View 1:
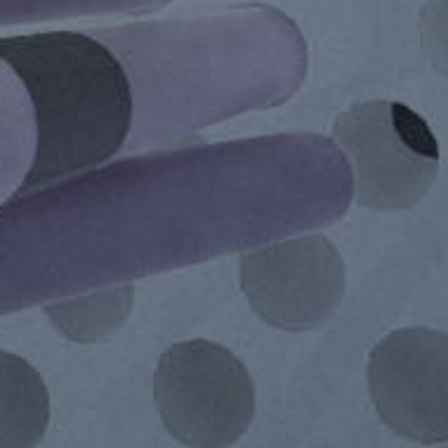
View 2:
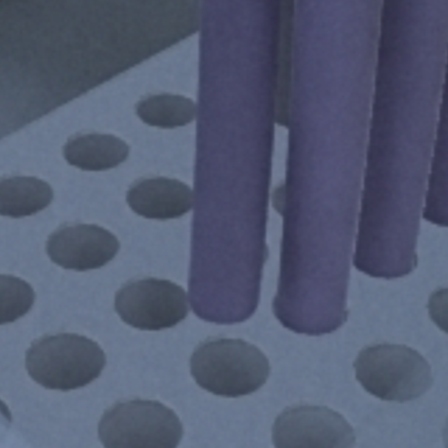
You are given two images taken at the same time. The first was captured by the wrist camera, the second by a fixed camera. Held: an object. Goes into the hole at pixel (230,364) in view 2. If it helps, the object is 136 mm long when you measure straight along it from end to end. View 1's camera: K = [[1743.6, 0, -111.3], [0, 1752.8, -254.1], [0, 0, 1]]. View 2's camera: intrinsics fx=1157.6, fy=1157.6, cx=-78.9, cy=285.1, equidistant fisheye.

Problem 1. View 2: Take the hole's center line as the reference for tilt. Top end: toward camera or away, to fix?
toward
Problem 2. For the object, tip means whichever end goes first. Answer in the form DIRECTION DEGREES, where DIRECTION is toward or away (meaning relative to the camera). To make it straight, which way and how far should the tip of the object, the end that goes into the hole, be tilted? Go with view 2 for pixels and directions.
away 15
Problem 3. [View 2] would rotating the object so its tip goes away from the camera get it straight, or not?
yes
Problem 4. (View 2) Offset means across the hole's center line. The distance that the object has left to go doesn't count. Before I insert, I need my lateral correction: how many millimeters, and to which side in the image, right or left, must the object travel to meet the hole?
1 mm, right
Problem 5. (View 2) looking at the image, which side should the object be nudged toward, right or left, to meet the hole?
right
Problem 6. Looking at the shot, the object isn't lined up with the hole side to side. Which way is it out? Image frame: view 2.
Left
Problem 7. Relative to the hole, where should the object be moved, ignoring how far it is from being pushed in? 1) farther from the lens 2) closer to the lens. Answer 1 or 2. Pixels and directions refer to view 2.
2
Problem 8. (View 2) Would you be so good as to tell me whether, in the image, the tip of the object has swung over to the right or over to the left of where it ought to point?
It has swung 2° over to the left.
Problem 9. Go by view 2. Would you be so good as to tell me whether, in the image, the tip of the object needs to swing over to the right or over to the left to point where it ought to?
It needs to swing 2° over to the right.
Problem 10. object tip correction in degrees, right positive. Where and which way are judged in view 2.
2
